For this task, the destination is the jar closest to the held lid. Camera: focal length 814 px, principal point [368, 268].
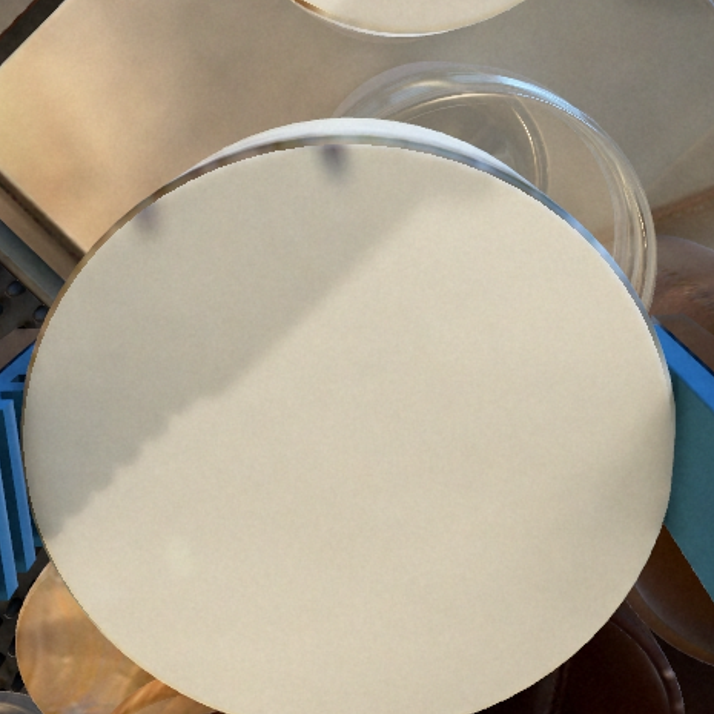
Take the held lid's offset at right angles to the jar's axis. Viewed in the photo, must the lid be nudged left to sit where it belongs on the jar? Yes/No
No

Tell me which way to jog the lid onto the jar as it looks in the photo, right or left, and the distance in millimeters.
Right, 19 millimeters

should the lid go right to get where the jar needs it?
yes
